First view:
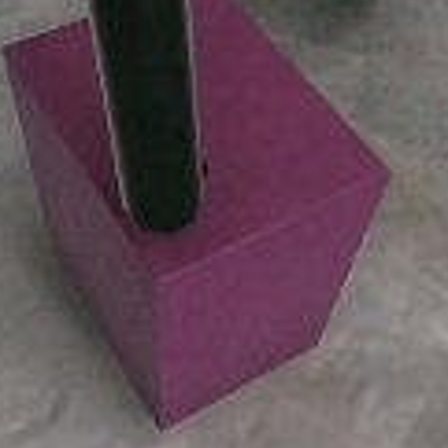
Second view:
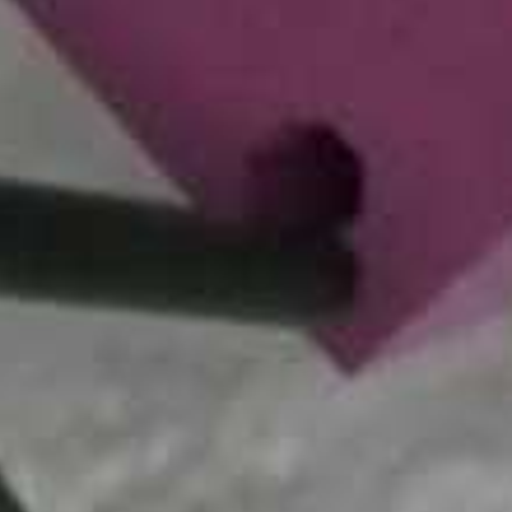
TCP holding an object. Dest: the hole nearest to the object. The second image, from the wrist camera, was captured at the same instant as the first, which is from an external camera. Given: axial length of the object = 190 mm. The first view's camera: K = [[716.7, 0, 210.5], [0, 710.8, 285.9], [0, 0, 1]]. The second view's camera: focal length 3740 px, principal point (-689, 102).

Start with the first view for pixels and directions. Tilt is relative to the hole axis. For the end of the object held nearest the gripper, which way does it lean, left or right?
left
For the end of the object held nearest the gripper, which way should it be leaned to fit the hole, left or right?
right
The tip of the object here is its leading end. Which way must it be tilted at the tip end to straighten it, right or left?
left
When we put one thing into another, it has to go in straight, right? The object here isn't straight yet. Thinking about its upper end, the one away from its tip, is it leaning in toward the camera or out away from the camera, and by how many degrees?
Out away from the camera, 13 degrees.
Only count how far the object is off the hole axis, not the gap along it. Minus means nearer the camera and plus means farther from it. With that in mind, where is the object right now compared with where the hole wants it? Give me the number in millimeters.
-7.2 mm
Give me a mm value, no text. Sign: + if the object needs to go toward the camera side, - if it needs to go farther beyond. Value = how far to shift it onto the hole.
-7.2
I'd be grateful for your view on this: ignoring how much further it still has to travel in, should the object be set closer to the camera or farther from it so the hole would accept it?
farther
